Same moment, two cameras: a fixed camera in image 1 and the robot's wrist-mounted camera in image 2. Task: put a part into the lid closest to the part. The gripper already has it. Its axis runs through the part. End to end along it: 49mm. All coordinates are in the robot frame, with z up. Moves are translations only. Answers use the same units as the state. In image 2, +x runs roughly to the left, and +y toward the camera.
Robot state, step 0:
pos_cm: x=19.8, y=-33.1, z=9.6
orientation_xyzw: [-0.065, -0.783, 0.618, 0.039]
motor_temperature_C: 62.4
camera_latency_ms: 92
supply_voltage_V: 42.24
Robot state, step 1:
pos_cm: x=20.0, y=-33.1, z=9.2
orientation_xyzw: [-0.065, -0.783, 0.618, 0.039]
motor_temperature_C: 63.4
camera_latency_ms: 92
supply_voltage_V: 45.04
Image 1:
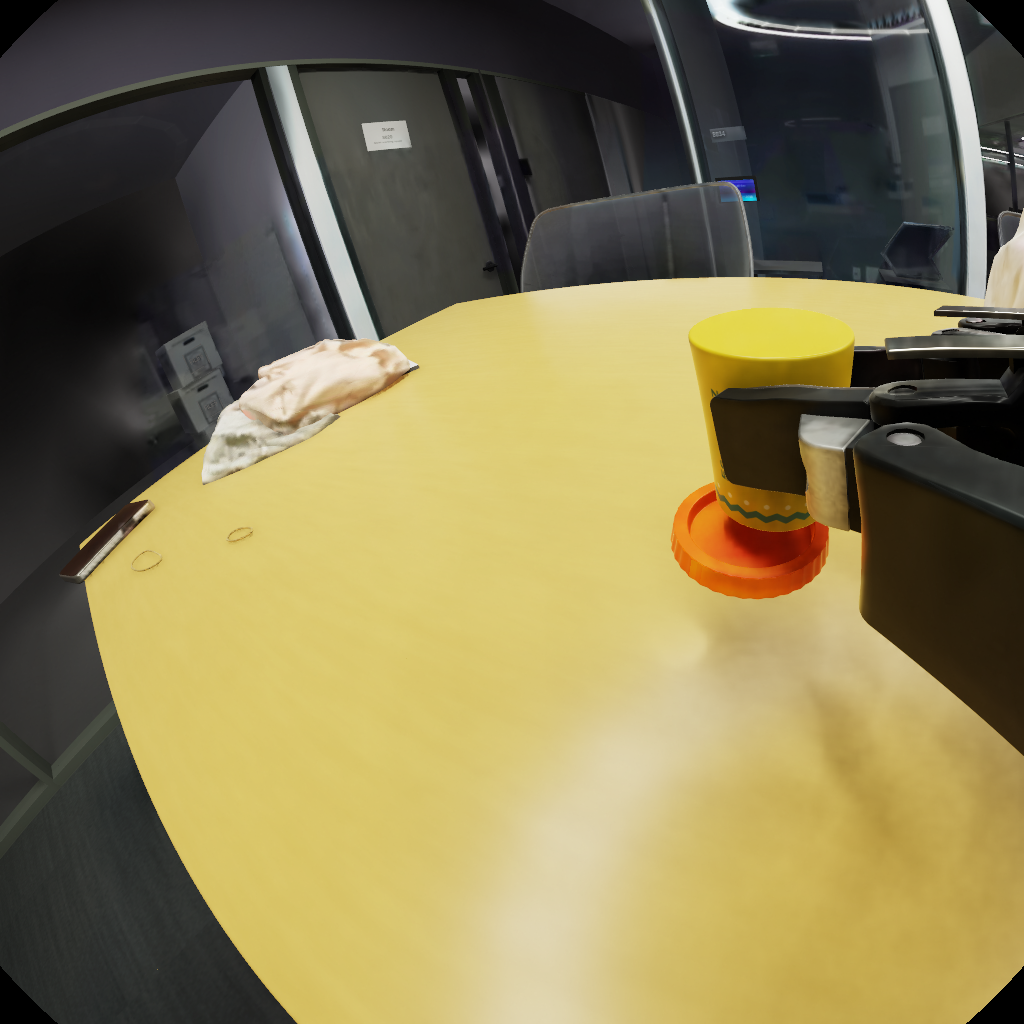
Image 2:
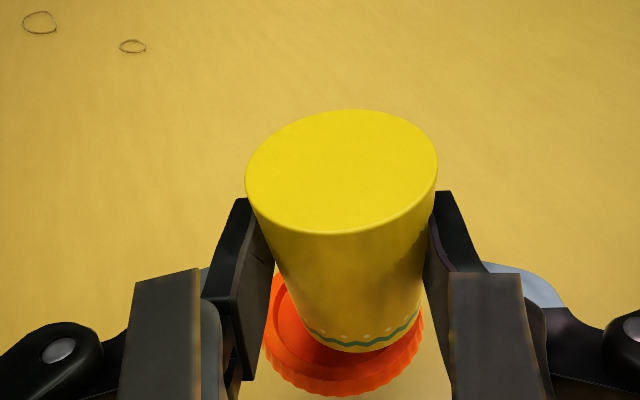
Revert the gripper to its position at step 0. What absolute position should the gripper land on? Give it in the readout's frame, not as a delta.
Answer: x=19.8, y=-33.1, z=9.6
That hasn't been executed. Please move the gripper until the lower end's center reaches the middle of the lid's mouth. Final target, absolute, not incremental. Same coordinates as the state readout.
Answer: x=20.6, y=-33.5, z=8.4
